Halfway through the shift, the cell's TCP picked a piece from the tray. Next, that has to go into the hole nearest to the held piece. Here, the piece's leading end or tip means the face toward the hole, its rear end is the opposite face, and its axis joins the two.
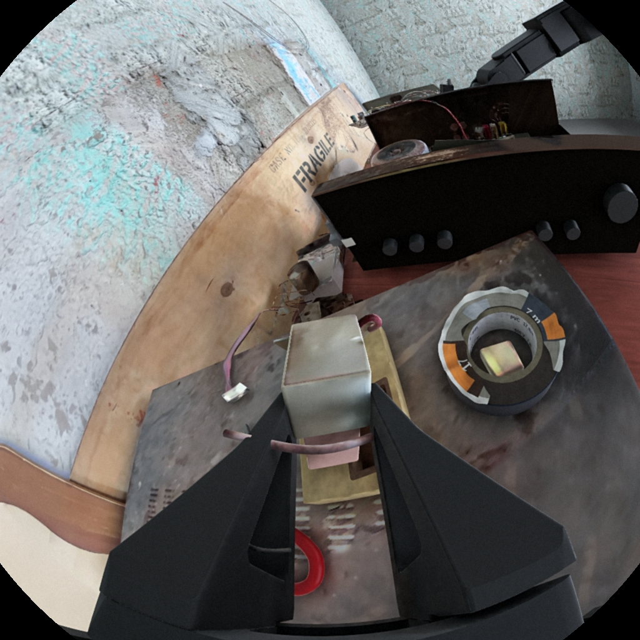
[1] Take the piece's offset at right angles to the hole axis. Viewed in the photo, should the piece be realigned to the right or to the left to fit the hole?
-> Right
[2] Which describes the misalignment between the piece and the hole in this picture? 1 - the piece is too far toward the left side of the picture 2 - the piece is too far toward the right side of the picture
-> 1
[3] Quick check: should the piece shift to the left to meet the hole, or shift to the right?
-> It should shift to the right.
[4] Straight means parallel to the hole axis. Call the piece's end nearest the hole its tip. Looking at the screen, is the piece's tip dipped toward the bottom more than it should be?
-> Yes
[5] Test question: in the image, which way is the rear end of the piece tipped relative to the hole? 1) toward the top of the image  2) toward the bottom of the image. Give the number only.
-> 1
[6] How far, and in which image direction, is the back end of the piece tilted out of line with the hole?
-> 21° to the right
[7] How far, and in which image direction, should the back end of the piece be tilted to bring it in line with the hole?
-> 21° to the left
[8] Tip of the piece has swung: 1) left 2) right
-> 1
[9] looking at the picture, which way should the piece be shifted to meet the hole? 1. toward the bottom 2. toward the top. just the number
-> 2
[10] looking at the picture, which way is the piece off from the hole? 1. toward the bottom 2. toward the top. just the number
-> 1
